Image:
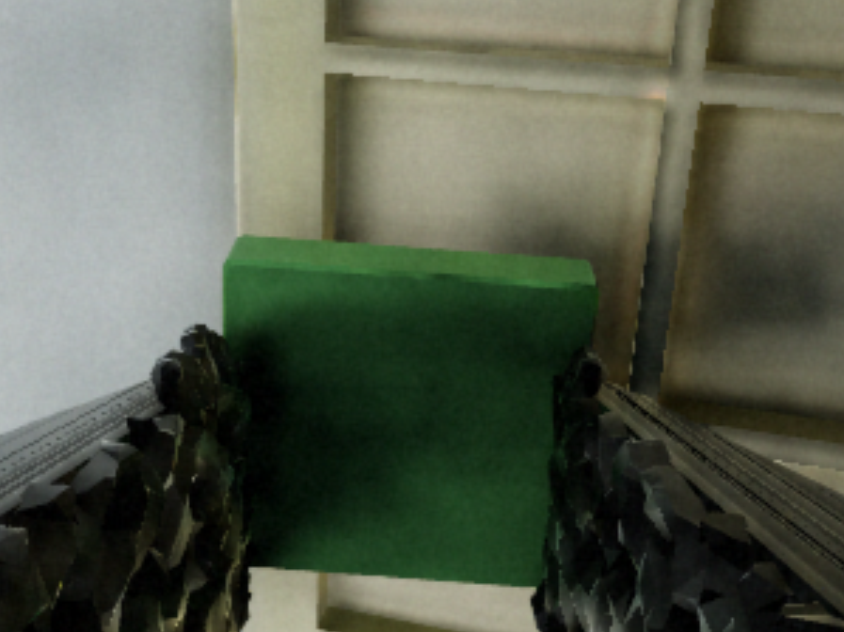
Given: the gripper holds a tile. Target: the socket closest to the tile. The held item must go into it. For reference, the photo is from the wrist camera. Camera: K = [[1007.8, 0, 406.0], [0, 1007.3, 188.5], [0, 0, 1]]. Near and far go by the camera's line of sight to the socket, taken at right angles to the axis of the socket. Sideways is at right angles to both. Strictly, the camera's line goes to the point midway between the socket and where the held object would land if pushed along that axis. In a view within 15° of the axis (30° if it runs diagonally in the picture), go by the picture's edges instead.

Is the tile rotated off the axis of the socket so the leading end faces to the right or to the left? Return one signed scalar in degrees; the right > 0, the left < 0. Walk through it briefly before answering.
Leading end at (402, 400)
10 mm back along its center line: (396, 480)
If it were straight, that would be at (366, 474)
The difference has a component of 29.5 px to the right
At about 14.9 px/mm, that's 29.5 / 14.9 = 2.0 mm
Its tail end leans asin(2.0 / 10) = 12° that way, so its leading end points to the left
Final answer: -12

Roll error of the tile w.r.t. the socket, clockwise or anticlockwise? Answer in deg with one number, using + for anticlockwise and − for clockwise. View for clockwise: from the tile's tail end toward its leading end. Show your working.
Across its leading end, its midline runs from (233, 388) to (570, 413)
Matched to the socket, that would run from (234, 392) to (571, 408)
So it's rolled about 2° clockwise
Final answer: -2

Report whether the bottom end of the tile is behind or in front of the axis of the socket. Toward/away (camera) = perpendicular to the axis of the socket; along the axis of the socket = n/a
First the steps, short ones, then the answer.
Leading end at (402, 400), socket at (478, 245)
Gap along the axis ≈ 11.3 mm
Pushed straight in, it lands at (433, 335)
Its miss has a component of 100.1 px away from the viewer
Scale that way ≈ 10.53 px/mm
Offset = 100.1 / 10.53 = 9.5 mm
Final answer: Behind

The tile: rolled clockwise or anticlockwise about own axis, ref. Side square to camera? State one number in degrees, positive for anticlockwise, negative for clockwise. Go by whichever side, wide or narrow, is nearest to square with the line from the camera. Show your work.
Across its leading end, its midline runs from (233, 388) to (570, 413)
Square to the camera, that would run from (233, 388) to (570, 412)
So it's rolled about 0°
Final answer: 0

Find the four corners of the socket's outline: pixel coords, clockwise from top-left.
(321, 68), (667, 98), (628, 415), (319, 367)

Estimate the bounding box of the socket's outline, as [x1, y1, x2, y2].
[319, 68, 667, 415]

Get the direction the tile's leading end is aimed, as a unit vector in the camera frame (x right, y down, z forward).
[0.03, -0.34, 0.94]

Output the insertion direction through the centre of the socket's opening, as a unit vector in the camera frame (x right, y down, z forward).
[0.24, -0.31, 0.92]

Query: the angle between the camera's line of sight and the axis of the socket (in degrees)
24°
